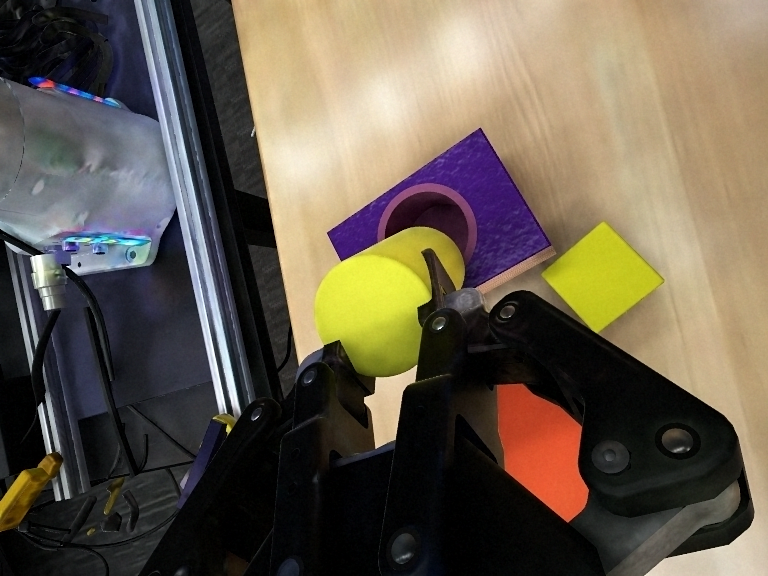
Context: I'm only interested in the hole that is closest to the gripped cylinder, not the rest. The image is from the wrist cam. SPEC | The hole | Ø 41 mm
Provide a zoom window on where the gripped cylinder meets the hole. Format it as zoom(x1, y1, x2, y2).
zoom(270, 160, 550, 440)
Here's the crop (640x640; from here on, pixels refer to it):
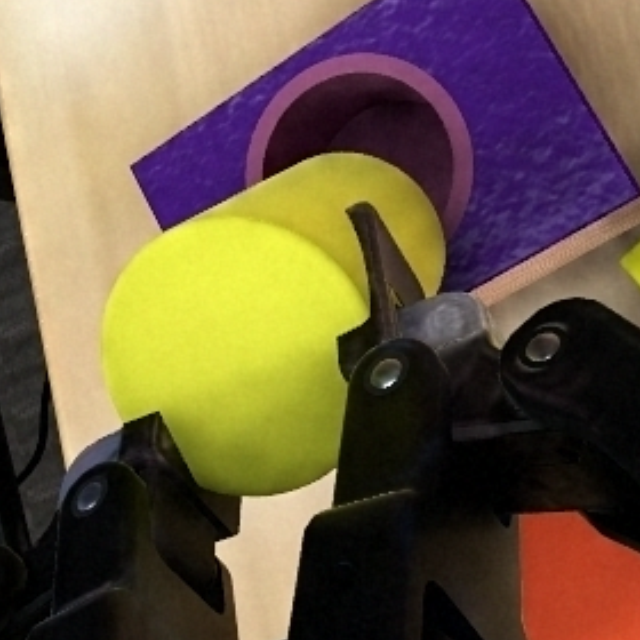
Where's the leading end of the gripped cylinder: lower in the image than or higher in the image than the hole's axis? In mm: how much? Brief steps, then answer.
Leading end at x=345, y=250, hole at x=354, y=171
Gap along the axis ≈ 6.2 mm
Pushed straight in, it lands at x=355, y=251
Its miss has a component of 77.7 px down in the image
Scale that way ≈ 4.88 px/mm
Offset = 77.7 / 4.88 = 15.9 mm
Answer: lower, 15.9 mm
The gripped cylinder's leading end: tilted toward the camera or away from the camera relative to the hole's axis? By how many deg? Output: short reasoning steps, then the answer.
Leading end at x=345, y=250
50 mm back along its center line: x=283, y=313
If it were straight, that would be at x=249, y=238
The difference has a component of 47.1 px toward the camera
At about 5.93 px/mm, that's 47.1 / 5.93 = 7.9 mm
Its tail end leans asin(7.9 / 50) = 9° that way, so its leading end points away from the camera
Answer: away, 9 degrees
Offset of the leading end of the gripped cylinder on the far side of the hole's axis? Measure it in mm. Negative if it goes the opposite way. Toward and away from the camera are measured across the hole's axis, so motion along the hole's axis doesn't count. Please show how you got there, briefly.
Leading end at x=345, y=250, hole at x=354, y=171
Gap along the axis ≈ 6.2 mm
Pushed straight in, it lands at x=355, y=251
Its miss has a component of 19.7 px toward the camera
Scale that way ≈ 4.64 px/mm
Offset = 19.7 / 4.64 = 4.2 mm
Answer: -4.2
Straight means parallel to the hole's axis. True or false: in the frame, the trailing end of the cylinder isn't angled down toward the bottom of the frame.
False
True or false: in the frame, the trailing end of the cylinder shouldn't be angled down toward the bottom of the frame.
True
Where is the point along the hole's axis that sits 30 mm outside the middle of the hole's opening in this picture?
x=305, y=154
